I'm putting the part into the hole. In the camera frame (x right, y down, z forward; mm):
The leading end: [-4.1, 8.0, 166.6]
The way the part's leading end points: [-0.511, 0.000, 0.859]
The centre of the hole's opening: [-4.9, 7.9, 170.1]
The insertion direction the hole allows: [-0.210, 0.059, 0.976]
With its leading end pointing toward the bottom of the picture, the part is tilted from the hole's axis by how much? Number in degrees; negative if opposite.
-3
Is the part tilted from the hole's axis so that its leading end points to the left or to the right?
Left
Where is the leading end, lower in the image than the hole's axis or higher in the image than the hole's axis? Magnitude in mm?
0 mm
